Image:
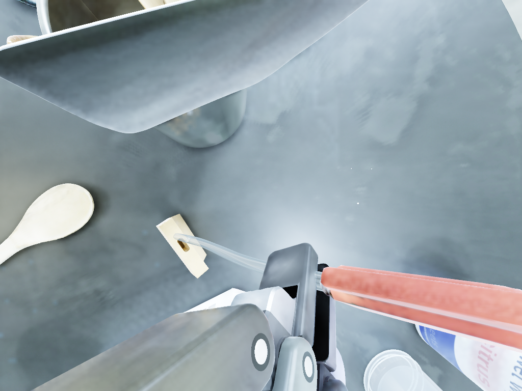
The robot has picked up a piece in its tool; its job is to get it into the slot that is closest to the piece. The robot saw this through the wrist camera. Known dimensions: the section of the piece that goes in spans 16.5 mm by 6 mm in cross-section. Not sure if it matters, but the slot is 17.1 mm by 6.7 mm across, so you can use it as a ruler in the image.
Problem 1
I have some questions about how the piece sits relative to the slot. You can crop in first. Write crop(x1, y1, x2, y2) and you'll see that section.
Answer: crop(130, 180, 230, 280)
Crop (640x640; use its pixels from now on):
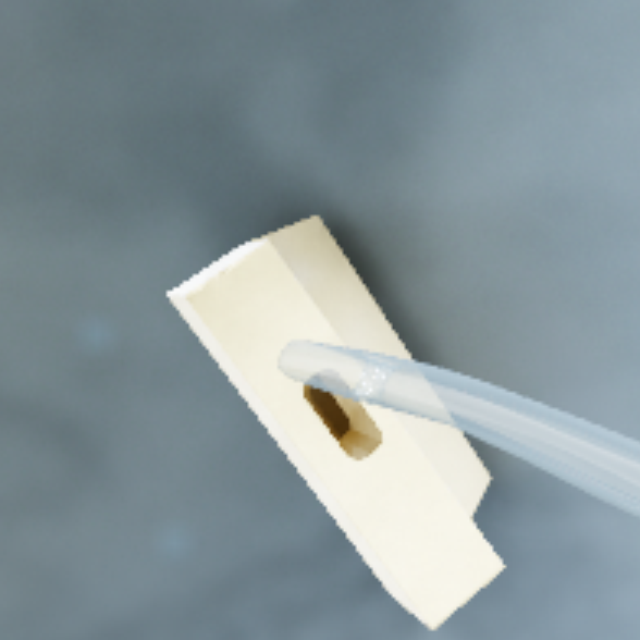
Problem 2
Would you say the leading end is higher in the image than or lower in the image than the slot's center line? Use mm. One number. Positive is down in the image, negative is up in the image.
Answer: -8.8
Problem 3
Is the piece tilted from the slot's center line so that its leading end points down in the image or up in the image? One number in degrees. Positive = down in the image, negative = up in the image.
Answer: -1
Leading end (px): [324, 369]
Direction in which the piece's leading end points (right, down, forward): [-0.62, 0.08, 0.78]
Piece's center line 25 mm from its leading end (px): [383, 382]
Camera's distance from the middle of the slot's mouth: 25.3 cm
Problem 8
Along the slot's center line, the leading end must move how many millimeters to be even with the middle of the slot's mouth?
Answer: Unclear when looking along the axis: roughly 4 to 30 mm. A look from the side would help.
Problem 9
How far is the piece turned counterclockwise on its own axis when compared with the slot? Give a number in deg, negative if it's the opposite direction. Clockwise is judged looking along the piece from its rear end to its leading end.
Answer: 33
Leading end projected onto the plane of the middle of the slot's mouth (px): [302, 363]
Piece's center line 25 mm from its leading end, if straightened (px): [358, 379]
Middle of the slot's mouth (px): [343, 414]
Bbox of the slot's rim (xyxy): [303, 369, 382, 459]
